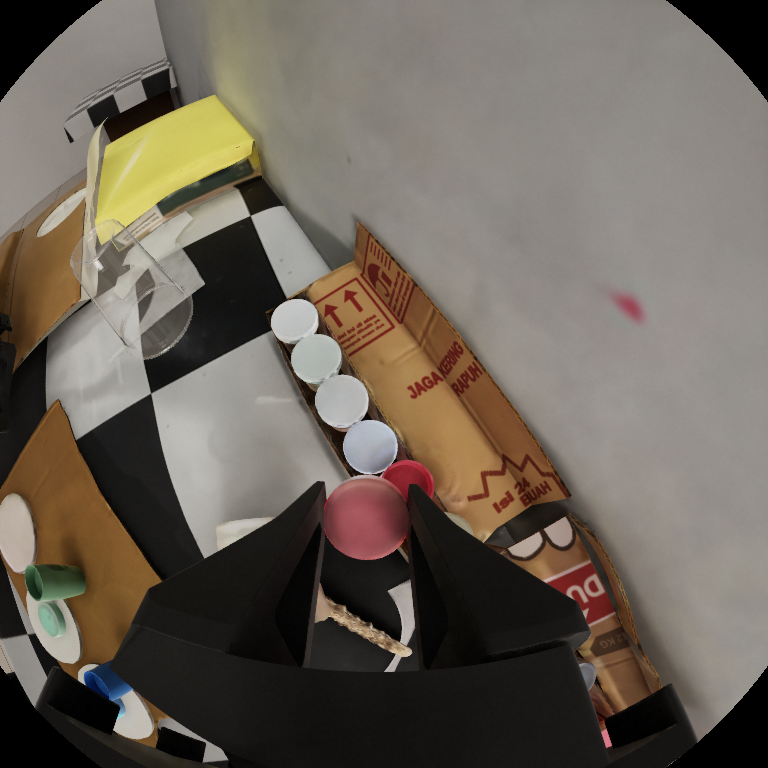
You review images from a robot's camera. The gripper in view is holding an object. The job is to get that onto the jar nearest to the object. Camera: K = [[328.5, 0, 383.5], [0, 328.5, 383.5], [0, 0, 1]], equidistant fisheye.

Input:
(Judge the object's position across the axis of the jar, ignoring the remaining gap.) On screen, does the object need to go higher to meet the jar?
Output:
Yes

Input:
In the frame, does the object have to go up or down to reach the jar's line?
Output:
It has to go up in the frame.

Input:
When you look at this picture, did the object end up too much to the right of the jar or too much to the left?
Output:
left

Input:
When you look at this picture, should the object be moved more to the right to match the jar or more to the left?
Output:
right

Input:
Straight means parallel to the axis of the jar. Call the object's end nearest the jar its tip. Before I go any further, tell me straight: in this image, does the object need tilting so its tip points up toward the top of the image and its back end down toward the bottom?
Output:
No

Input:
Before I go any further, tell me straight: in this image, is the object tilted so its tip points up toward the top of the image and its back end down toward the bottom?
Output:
Yes

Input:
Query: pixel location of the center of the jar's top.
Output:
[407, 486]

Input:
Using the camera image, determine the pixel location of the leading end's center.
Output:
[366, 514]

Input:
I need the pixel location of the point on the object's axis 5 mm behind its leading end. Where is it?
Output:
[366, 518]

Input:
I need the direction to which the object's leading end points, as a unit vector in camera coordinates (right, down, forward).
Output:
[-0.03, 0.14, 0.99]

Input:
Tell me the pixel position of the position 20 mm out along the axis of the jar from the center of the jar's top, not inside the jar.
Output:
[414, 483]

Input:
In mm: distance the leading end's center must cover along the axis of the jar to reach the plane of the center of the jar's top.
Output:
Unclear from nearly end-on: about 22 to 38 mm. A look from the side would help.

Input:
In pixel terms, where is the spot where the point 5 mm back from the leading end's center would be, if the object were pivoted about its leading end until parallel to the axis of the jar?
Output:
[367, 514]

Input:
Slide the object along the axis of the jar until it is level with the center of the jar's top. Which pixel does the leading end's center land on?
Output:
[365, 513]

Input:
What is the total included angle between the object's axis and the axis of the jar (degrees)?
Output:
14°
